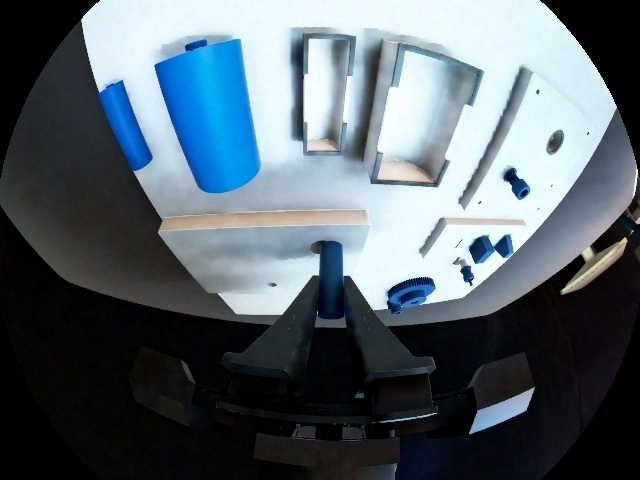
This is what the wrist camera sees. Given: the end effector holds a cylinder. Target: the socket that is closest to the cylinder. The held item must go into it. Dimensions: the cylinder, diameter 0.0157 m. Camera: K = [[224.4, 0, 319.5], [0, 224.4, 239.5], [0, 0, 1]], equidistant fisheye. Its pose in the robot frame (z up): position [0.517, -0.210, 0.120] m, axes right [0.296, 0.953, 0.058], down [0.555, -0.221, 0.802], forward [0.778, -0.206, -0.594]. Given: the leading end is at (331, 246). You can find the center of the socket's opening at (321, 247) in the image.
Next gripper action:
Swing the cylinder's tail end 5 deg right and 2 deg toward the camera, pivoting on its leading end. Shift the cylinder 6 mm left and 2 mm away from the camera. Then slide it straight in.

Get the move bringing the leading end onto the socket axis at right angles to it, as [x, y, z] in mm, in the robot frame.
[0.3, -6.7, 0.0]

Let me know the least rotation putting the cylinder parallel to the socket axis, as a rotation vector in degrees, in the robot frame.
[-5, -1, 0]

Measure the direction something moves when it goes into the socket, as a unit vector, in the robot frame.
[0.00, 0.00, -1.00]

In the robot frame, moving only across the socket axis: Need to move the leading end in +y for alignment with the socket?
no

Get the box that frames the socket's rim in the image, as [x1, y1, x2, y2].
[309, 240, 333, 254]

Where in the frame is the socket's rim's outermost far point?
(322, 254)

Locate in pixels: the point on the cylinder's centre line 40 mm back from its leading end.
(331, 302)

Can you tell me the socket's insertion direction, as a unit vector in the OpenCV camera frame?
[-0.06, -0.80, 0.59]

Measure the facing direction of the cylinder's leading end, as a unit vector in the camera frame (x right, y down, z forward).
[0.03, -0.83, 0.56]

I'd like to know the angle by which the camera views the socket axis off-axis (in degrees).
56 deg

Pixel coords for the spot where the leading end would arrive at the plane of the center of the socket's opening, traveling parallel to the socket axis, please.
(331, 245)
